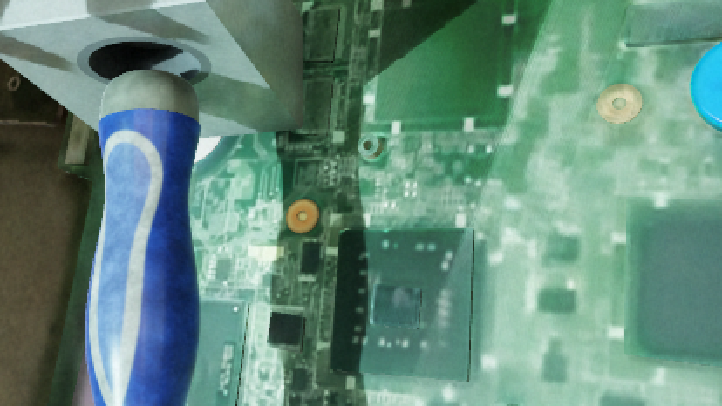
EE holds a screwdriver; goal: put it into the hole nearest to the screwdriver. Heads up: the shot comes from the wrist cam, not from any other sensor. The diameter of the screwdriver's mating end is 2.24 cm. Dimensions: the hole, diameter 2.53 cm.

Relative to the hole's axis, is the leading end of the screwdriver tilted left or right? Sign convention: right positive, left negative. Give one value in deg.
-1
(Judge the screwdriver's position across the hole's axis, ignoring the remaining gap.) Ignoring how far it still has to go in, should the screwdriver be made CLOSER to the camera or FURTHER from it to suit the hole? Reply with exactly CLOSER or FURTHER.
CLOSER
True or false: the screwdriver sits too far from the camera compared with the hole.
True
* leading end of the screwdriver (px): [151, 77]
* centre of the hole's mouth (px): [144, 65]
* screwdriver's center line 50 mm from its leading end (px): [144, 292]
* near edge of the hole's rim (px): [145, 41]
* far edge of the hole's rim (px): [143, 86]
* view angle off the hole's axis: 66°
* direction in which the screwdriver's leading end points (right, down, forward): [0.02, -0.95, 0.30]
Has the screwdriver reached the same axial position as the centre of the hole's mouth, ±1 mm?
yes
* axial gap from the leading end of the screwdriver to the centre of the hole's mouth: 0.9 mm
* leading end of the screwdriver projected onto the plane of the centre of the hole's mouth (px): [151, 74]
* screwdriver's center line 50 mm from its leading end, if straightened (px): [139, 292]
